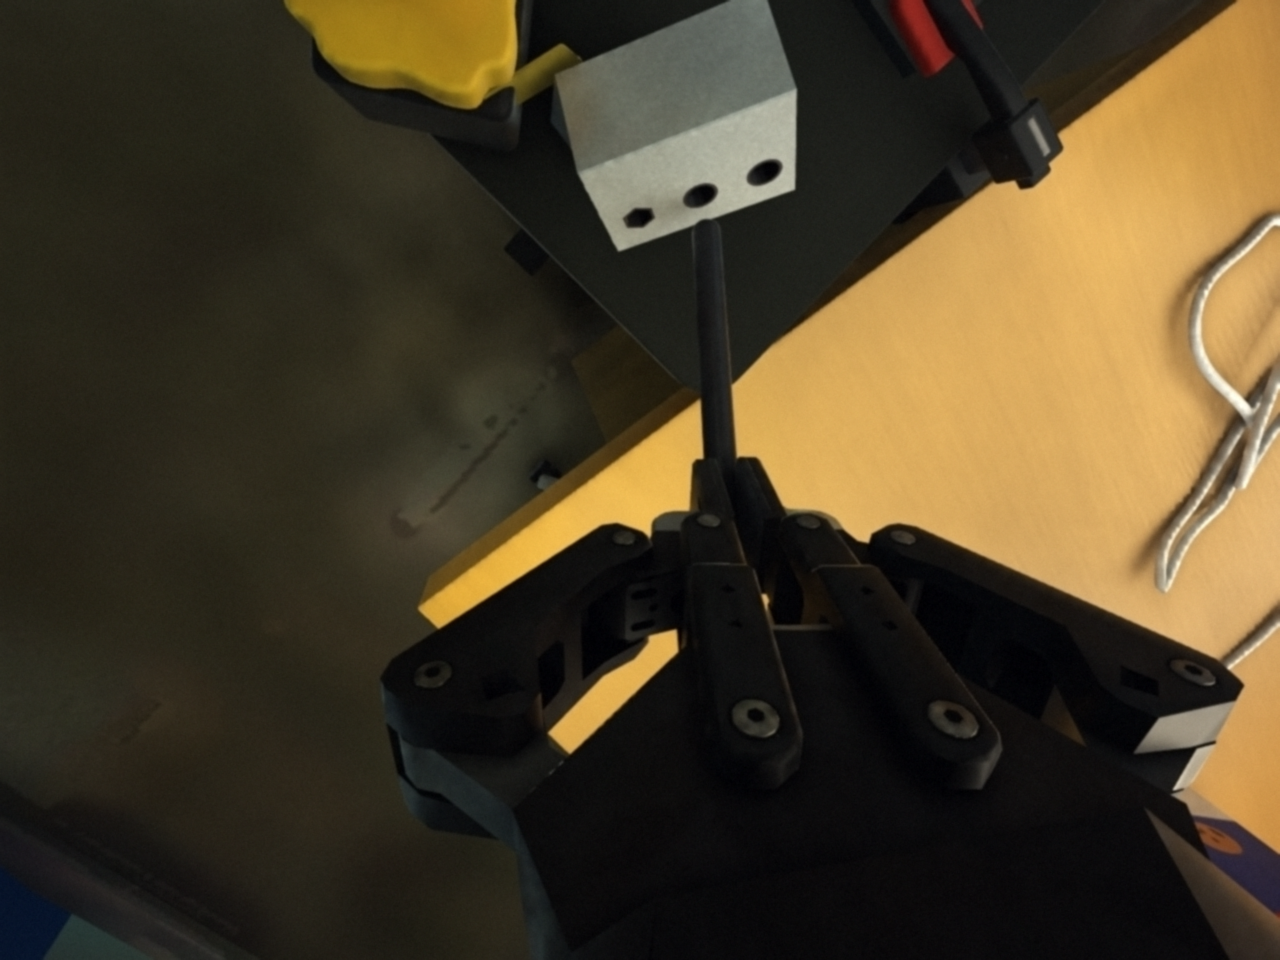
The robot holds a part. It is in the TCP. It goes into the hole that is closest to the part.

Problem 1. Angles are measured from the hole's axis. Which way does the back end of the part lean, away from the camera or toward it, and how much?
Toward the camera, 13 degrees.

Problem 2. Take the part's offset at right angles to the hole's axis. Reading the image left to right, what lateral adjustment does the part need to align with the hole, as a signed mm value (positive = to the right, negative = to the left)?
+1.0 mm

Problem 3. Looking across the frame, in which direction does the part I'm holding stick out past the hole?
To the left.

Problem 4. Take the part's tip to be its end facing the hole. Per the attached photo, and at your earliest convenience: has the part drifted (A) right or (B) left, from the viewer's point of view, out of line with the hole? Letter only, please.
B

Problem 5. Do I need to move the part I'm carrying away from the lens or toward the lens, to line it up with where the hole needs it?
I need to move it toward the lens.

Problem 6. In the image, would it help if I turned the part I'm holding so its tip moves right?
No

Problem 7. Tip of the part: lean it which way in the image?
Left
